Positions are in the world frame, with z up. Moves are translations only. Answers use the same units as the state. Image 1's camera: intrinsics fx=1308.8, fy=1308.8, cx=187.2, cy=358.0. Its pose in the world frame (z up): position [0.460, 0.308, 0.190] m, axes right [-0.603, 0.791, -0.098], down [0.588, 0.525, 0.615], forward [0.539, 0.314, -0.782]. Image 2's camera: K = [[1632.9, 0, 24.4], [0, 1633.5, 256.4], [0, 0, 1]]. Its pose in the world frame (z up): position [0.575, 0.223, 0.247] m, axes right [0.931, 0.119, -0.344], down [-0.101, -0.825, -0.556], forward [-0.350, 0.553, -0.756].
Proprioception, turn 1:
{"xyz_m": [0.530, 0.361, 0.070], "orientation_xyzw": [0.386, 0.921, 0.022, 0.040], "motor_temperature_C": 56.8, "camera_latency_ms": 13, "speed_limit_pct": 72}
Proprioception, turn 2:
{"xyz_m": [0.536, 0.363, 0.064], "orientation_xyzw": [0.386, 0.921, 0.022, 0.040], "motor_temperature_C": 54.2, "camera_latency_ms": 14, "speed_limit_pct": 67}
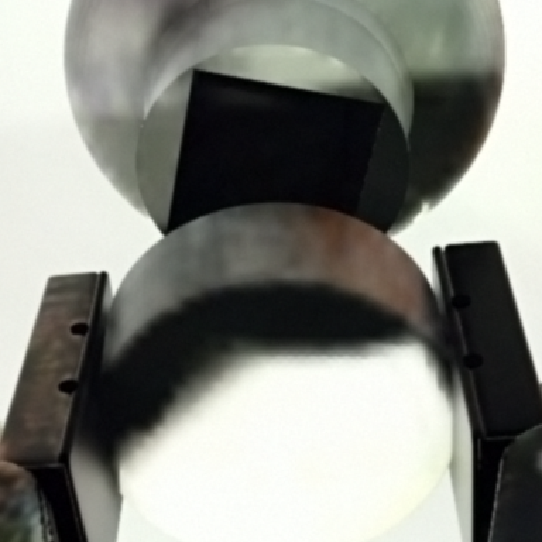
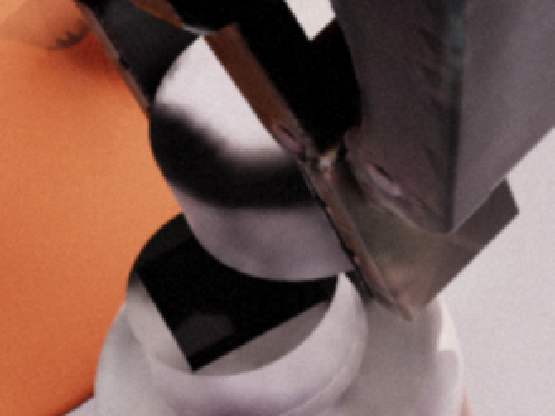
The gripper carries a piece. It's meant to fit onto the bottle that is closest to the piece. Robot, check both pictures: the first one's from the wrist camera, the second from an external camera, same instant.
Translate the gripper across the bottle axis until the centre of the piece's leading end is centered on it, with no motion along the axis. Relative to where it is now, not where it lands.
[-0.014, -0.012, 0.000]
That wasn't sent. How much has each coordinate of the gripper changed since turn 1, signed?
[0.006, 0.002, -0.006]
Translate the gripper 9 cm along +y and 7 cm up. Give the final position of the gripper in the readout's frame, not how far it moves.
[0.536, 0.453, 0.134]
